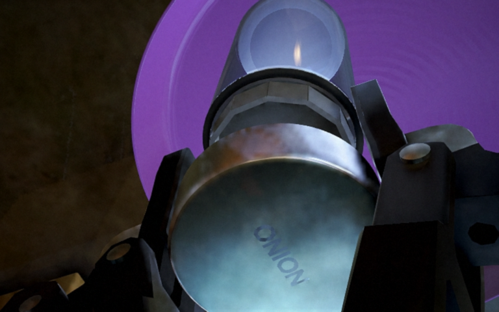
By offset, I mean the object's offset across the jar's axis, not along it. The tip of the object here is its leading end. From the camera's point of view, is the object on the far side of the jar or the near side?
The near side

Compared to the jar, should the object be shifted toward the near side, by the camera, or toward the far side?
Toward the far side, 3.6 mm.

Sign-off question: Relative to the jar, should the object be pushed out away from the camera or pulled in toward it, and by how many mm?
Out away from the camera, 3.6 mm

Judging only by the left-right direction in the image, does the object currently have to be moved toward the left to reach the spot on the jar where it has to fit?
Yes

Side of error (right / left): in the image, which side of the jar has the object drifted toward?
Right

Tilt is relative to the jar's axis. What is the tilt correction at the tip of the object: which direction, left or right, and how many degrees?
Right, 4°

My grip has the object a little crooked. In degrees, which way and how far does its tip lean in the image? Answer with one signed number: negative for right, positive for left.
4°

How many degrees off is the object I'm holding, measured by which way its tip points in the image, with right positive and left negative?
-4°
